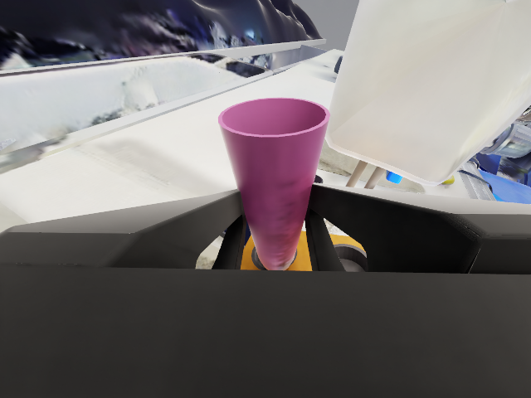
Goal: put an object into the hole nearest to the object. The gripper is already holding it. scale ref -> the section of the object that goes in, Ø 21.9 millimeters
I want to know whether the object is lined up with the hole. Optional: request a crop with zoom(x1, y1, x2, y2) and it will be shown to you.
zoom(170, 130, 370, 330)
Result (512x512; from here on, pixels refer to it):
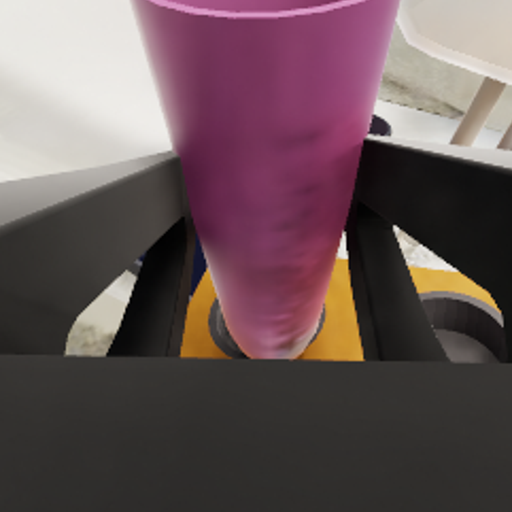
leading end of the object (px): (272, 331)
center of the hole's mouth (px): (266, 312)
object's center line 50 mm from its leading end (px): (270, 164)
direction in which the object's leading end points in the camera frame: [0.04, 0.76, 0.65]
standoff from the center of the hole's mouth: 3.9 mm
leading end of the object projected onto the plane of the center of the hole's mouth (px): (274, 341)
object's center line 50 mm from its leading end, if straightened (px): (229, 153)
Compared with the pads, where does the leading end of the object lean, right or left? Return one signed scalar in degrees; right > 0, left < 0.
1
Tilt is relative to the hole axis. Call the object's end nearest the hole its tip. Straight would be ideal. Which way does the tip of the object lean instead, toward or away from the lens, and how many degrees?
Away from the lens, 6°
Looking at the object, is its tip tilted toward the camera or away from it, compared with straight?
away
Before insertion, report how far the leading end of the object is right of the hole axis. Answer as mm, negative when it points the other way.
0.4
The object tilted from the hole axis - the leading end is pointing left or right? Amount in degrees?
left, 7°
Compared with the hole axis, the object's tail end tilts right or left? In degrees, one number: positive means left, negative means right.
-7
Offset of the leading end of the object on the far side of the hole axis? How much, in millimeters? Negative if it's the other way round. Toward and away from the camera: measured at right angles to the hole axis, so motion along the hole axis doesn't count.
-9.1
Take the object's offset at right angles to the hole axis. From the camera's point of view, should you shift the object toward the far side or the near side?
The far side
